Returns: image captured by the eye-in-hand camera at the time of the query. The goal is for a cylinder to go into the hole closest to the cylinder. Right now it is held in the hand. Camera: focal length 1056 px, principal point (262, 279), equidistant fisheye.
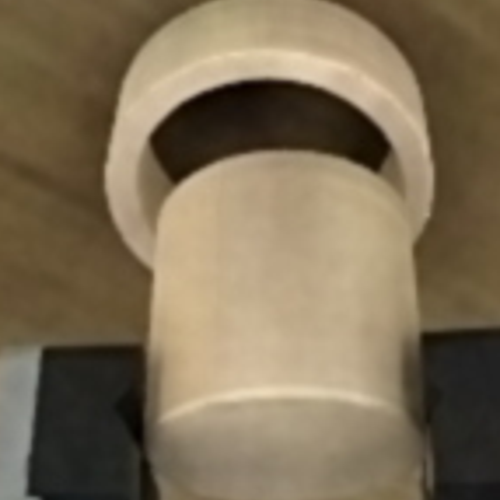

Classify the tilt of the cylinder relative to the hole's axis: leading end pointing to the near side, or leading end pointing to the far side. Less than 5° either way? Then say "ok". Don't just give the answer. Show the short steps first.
Leading end at (283, 227)
20 mm back along its center line: (285, 380)
If it were straight, that would be at (282, 355)
The difference has a component of 28.8 px to the far side
At about 6.34 px/mm, that's 28.8 / 6.34 = 4.5 mm
Its tail end leans asin(4.5 / 20) = 13° that way, so its leading end points to the near side
Answer: Near side
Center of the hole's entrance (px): (268, 193)
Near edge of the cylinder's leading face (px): (286, 145)
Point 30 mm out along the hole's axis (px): (263, 381)
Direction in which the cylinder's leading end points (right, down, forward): [0.00, -0.84, 0.54]
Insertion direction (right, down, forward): [0.02, -0.69, 0.72]
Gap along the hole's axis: 7.2 mm
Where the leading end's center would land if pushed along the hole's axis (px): (284, 188)
